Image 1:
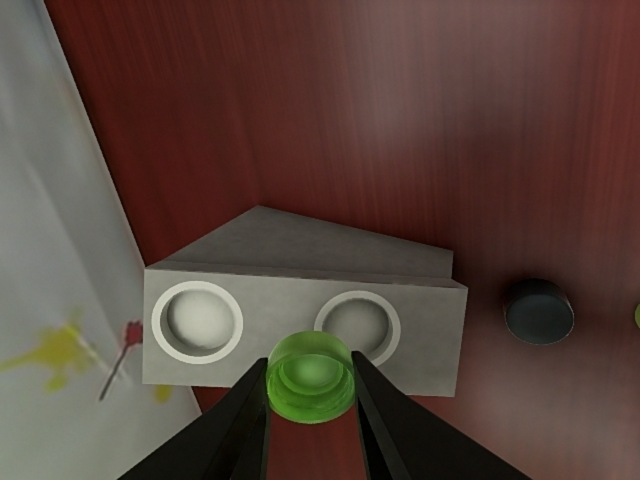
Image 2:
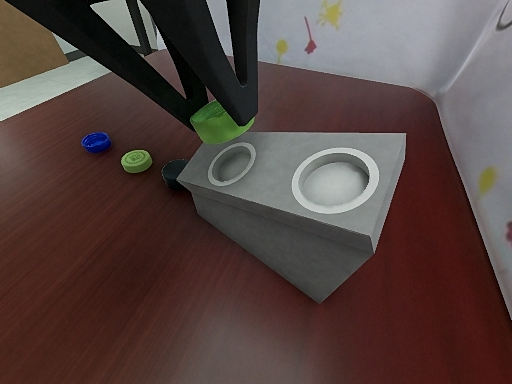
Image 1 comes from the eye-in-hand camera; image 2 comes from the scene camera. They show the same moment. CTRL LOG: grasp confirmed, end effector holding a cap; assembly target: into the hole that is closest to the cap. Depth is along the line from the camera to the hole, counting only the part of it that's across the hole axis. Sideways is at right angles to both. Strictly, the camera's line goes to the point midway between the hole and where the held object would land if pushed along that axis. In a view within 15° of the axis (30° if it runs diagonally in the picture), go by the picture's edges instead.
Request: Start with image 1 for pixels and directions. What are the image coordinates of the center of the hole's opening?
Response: (357, 331)

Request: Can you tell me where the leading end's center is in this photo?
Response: (311, 363)

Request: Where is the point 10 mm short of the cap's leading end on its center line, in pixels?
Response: (311, 383)

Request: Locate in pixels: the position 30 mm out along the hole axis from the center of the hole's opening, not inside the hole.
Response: (370, 362)

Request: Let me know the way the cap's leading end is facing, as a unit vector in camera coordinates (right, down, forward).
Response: [-0.04, -0.33, 0.94]

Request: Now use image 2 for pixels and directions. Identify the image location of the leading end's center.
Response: (228, 129)

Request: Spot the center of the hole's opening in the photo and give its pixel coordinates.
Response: (230, 163)

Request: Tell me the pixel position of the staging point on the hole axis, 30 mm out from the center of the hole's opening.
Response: (202, 130)

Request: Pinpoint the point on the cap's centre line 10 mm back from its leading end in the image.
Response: (219, 111)

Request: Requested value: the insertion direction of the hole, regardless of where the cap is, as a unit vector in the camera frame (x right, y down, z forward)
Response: [0.47, 0.54, 0.70]

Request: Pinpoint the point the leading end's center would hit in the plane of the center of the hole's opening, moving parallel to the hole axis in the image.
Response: (255, 164)

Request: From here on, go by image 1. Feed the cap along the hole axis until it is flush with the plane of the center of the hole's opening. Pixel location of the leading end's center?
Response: (309, 332)

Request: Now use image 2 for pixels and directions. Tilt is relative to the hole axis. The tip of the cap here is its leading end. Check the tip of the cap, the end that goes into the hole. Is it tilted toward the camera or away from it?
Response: Toward the camera

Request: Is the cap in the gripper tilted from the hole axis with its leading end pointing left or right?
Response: left

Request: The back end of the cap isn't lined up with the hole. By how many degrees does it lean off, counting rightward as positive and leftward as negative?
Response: +11°

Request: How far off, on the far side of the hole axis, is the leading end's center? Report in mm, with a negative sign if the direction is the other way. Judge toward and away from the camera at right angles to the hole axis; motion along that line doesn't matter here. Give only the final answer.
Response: -18
